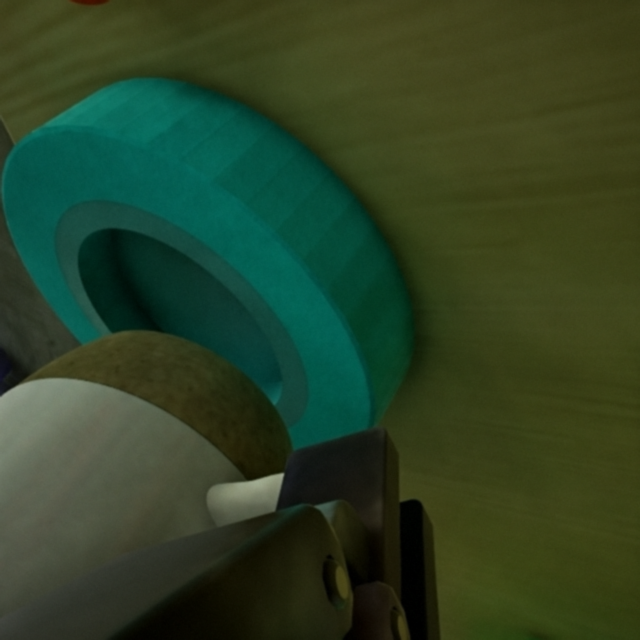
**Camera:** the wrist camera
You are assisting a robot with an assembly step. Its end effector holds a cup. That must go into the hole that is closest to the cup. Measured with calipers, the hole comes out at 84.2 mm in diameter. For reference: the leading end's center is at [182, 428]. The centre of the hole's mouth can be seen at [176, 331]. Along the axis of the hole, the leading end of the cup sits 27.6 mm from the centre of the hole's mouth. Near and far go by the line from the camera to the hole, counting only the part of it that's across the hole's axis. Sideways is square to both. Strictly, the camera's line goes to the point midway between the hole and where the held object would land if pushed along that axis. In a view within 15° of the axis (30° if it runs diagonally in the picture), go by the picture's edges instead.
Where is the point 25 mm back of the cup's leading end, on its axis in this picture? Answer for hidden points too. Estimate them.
[139, 488]
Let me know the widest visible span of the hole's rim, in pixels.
251
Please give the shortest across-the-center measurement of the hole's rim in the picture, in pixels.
114
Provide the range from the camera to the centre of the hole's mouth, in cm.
21.2 cm
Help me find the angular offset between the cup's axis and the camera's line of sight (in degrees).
53
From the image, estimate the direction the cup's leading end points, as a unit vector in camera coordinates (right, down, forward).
[0.30, -0.53, 0.79]
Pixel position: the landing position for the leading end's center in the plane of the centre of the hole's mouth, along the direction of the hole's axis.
[232, 365]
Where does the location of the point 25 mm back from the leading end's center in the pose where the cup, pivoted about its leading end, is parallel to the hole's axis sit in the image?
[129, 494]
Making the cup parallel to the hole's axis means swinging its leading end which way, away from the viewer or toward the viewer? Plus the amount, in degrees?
17° toward
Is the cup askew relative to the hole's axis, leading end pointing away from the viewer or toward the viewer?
away
